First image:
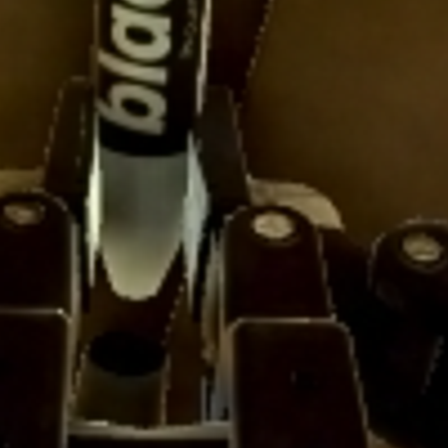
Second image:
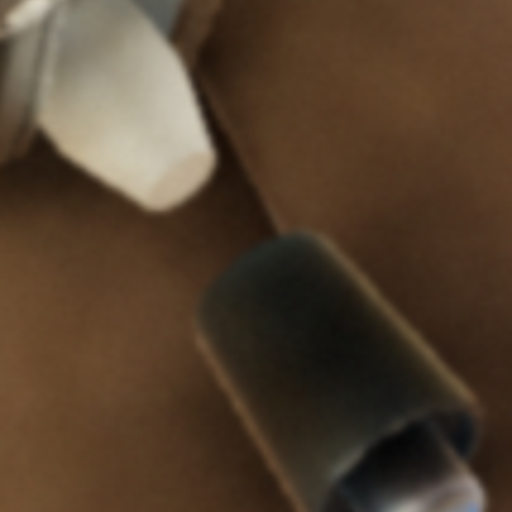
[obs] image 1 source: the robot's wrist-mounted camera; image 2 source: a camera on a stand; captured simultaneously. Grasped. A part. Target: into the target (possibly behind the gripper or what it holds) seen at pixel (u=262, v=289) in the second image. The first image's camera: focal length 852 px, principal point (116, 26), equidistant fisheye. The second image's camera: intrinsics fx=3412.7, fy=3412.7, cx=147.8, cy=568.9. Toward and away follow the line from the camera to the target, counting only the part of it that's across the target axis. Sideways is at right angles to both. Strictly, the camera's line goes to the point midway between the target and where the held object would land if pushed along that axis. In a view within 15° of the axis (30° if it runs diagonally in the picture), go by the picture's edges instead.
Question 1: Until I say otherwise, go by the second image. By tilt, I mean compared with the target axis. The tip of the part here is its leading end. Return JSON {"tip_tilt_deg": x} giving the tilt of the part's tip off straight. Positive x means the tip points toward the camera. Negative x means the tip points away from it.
{"tip_tilt_deg": -6}
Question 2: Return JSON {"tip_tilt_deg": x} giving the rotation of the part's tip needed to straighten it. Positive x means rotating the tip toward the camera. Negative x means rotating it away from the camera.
{"tip_tilt_deg": 6}
